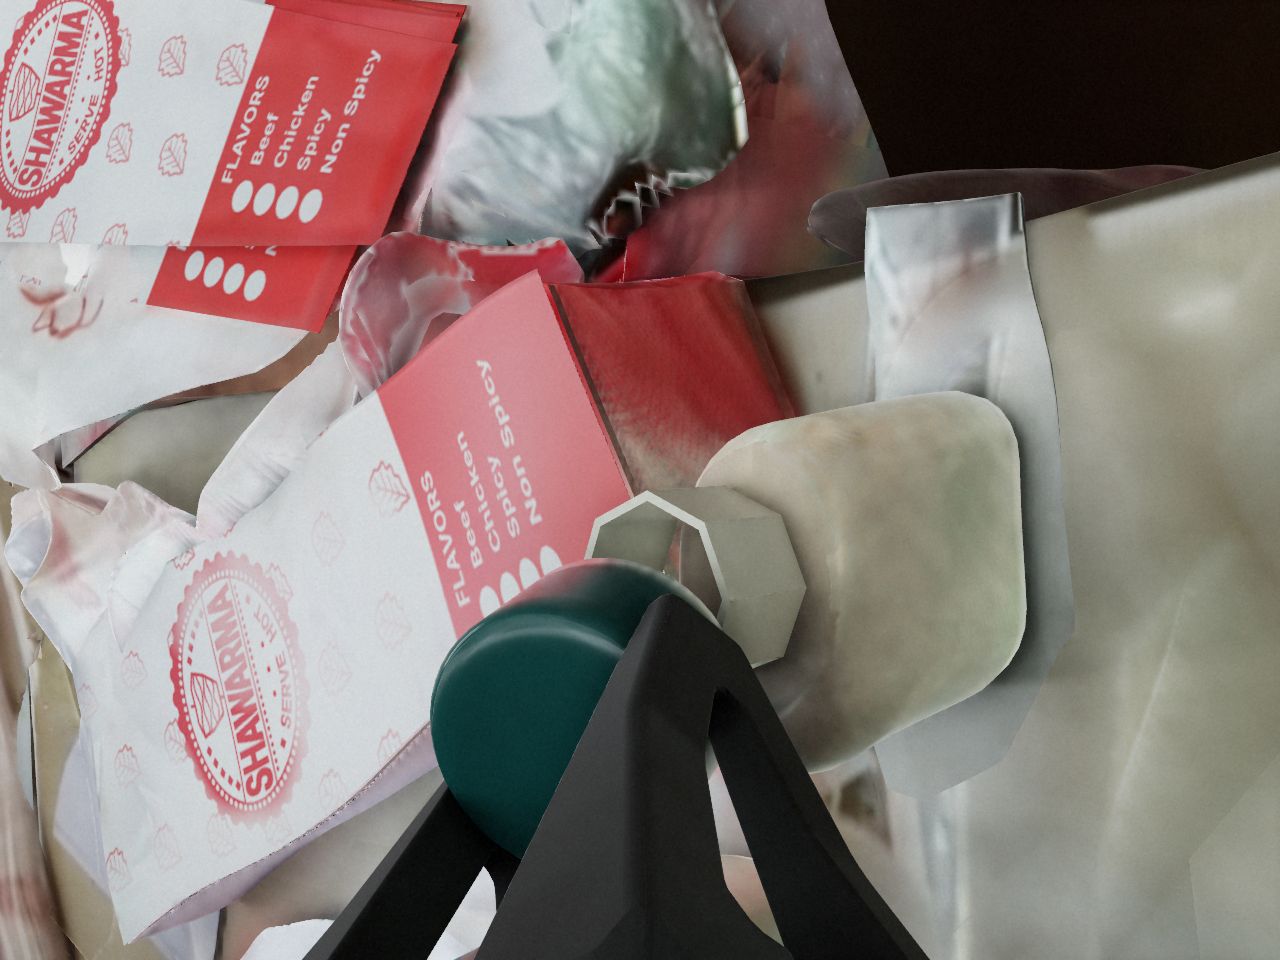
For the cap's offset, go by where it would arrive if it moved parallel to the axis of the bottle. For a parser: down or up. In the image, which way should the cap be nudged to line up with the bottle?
up
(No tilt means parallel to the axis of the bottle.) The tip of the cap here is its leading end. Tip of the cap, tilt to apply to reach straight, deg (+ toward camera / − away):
19°
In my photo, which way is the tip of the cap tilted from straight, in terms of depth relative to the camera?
Away from the camera
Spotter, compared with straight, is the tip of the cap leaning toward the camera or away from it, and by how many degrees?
Away from the camera, 19°
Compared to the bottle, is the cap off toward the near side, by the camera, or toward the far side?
Toward the near side, 1.4 mm.
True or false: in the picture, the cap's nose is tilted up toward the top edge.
True
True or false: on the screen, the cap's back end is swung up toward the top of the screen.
False
